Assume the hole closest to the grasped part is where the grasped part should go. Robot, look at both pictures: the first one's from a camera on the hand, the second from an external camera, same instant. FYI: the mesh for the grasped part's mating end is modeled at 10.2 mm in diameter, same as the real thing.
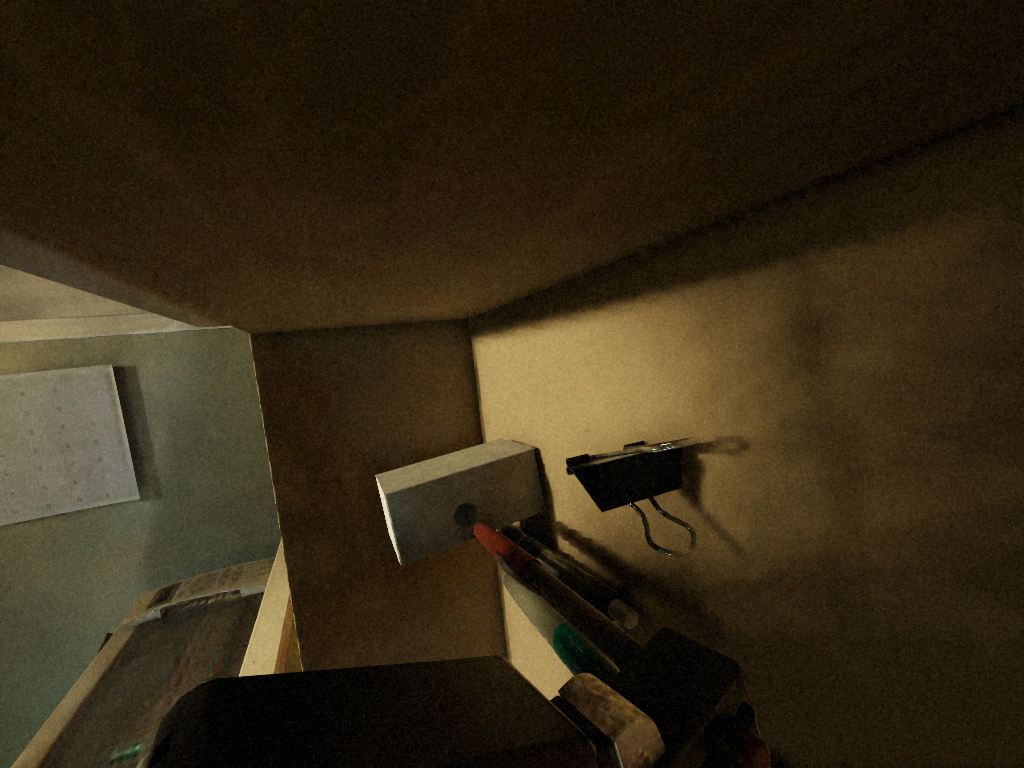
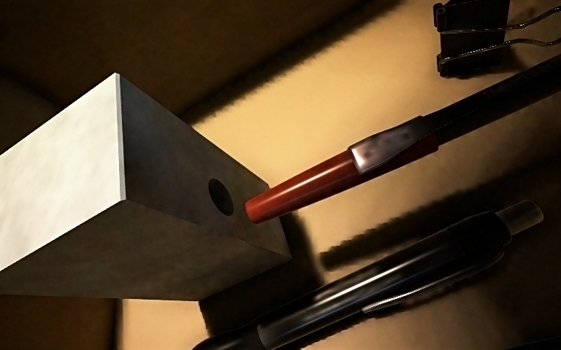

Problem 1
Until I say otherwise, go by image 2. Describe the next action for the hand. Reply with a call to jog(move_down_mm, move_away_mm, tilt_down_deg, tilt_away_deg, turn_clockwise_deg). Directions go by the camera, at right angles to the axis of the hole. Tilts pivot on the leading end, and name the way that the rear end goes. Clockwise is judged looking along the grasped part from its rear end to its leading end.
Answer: jog(-8.8, -0.3, -2, -2, 0)
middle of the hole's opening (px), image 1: (465, 515)
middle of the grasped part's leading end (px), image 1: (480, 529)
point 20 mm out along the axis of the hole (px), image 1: (477, 527)
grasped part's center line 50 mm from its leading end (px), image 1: (525, 567)
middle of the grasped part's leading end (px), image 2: (251, 213)
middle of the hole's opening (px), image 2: (221, 197)
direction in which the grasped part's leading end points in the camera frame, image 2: [-0.88, 0.42, 0.21]
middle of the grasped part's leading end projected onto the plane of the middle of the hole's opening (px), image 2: (234, 221)
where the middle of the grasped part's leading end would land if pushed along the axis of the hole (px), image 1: (476, 525)
